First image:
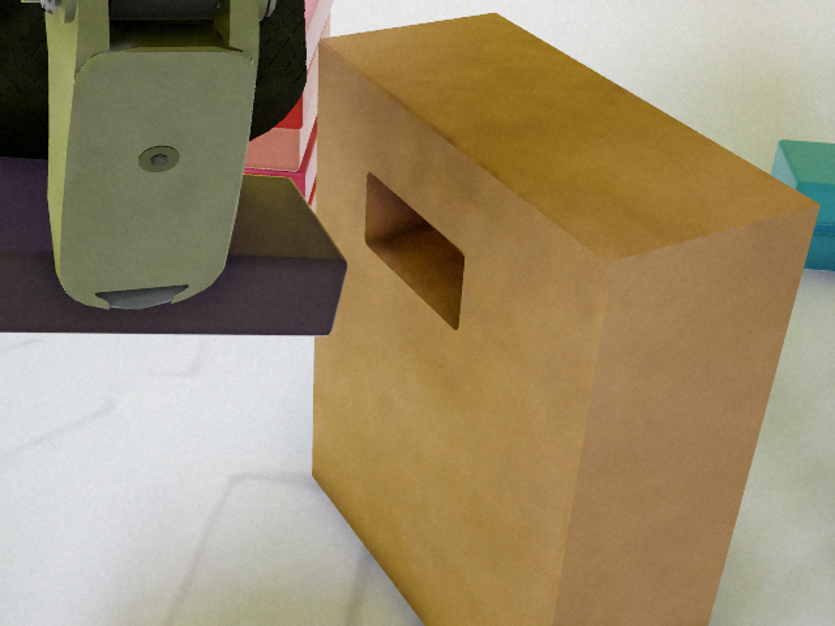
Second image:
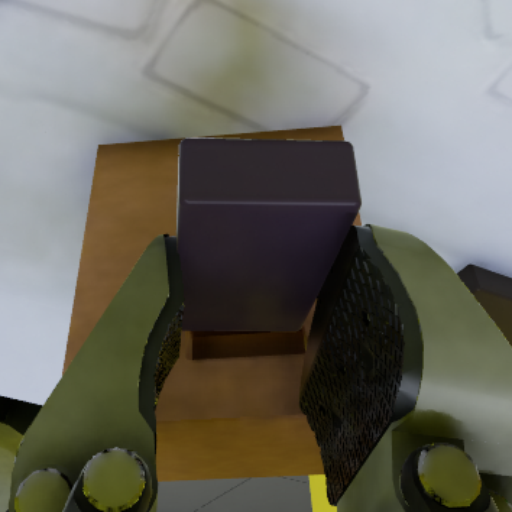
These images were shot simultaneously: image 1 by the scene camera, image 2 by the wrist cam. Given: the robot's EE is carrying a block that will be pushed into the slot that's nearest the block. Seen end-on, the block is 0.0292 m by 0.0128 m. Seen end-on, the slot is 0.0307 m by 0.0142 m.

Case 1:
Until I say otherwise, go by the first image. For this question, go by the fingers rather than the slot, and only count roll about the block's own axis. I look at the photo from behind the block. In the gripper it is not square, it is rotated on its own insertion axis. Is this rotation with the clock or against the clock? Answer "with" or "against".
against
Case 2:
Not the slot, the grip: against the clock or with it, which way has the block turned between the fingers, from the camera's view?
against
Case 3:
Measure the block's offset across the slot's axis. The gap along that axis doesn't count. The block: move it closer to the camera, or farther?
Farther
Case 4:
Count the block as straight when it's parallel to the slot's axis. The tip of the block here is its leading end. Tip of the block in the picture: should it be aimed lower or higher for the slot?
higher
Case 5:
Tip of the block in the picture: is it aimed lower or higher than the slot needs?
lower
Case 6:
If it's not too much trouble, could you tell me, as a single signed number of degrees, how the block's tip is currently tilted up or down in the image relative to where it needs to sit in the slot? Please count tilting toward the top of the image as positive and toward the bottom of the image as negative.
-15°
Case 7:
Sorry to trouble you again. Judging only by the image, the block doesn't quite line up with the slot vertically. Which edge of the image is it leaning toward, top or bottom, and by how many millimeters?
Top, 2.8 mm
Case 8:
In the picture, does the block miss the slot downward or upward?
It misses upward in the picture.
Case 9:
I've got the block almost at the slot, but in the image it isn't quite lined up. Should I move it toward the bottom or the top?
bottom
